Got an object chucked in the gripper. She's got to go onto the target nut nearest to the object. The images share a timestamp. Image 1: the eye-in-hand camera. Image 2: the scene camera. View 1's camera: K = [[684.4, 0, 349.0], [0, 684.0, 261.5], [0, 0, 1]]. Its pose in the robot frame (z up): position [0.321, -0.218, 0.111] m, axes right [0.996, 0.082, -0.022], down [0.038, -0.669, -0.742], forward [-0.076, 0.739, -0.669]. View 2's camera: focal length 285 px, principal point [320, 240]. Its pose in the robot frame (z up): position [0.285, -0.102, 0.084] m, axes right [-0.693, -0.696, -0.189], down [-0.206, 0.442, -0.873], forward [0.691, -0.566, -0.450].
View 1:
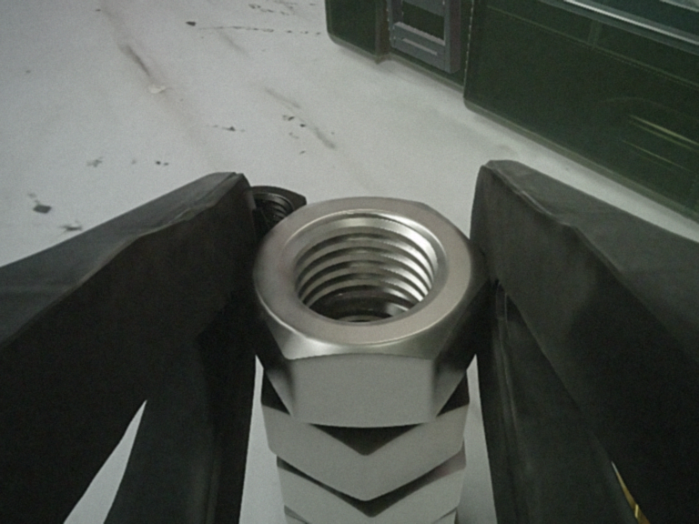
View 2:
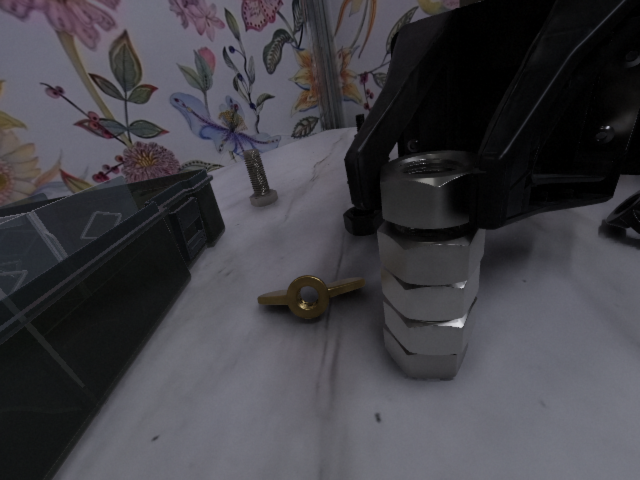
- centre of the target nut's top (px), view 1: [362, 346]
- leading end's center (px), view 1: [365, 341]
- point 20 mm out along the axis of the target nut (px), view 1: [361, 211]
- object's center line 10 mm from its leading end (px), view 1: [362, 277]
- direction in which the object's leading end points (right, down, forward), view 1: [0.04, 0.74, 0.67]
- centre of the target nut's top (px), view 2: [429, 221]
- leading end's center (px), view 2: [430, 209]
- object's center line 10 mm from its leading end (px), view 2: [430, 171]
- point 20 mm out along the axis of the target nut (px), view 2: [427, 141]
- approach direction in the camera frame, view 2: [0.19, 0.87, 0.45]
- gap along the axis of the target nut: 2.7 mm
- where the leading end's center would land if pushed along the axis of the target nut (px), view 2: [430, 218]
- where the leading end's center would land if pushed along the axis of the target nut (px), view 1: [365, 357]

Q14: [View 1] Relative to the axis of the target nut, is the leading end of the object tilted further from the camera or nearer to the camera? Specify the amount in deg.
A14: 0 deg

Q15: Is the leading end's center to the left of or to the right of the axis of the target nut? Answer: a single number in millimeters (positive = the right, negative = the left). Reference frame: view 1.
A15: +0.3

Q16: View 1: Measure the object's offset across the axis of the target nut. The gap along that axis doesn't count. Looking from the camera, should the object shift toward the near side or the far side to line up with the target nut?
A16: Far side

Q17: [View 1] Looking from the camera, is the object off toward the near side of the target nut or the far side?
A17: Near side

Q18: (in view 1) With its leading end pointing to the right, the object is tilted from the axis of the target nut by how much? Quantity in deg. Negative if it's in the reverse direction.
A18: +1

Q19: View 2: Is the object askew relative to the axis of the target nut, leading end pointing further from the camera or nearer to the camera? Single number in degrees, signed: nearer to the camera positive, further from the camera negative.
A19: -1
